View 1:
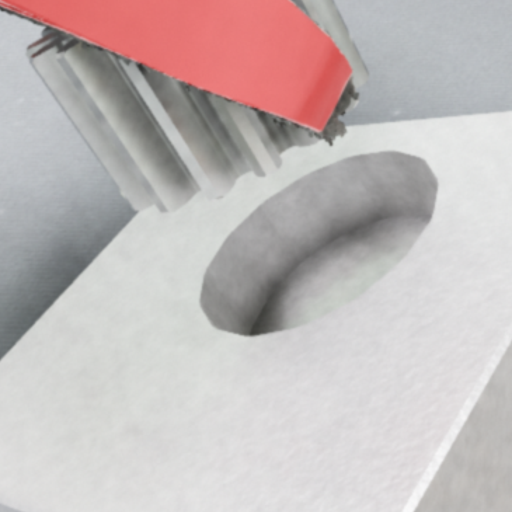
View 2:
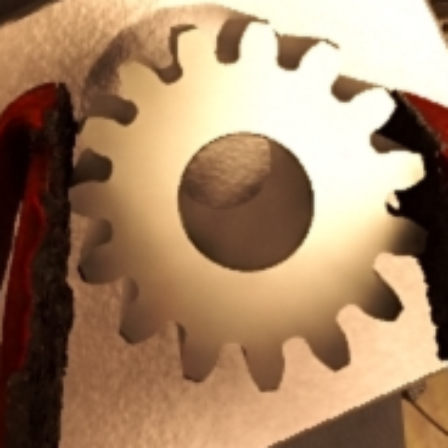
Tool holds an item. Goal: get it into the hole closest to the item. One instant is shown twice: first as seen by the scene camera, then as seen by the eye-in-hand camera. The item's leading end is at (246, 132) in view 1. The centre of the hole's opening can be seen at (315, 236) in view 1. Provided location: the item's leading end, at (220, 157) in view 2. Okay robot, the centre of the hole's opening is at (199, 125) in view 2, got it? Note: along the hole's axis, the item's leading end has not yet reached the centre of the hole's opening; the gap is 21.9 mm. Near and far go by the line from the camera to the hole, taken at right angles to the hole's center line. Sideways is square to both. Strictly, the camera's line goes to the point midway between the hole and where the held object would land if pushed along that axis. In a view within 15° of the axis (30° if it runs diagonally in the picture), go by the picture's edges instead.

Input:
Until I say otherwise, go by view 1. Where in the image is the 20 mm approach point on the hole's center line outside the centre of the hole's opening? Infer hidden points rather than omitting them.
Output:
(252, 141)
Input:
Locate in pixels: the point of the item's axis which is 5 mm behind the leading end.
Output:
(230, 104)
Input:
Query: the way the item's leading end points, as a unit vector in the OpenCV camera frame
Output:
[0.40, 0.75, 0.53]
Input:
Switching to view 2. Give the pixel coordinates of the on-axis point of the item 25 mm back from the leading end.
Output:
(245, 201)
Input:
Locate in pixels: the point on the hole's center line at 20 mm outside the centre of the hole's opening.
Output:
(216, 154)
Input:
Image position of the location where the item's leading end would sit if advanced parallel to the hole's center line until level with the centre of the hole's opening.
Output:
(201, 125)
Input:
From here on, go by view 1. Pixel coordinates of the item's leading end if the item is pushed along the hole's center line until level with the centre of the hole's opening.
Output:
(316, 237)
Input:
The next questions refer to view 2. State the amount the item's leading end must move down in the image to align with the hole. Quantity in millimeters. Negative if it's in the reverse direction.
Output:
0
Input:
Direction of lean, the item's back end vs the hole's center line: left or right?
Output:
Left
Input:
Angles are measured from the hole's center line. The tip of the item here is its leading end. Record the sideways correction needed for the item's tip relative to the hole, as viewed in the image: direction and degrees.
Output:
Left, 3°
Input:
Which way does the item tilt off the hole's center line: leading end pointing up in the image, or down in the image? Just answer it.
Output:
Down
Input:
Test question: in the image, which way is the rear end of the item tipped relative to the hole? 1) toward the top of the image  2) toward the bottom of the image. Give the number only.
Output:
1
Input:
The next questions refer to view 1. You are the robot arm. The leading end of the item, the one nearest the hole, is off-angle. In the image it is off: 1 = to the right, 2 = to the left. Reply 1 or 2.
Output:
2
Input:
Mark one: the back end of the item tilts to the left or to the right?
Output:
right
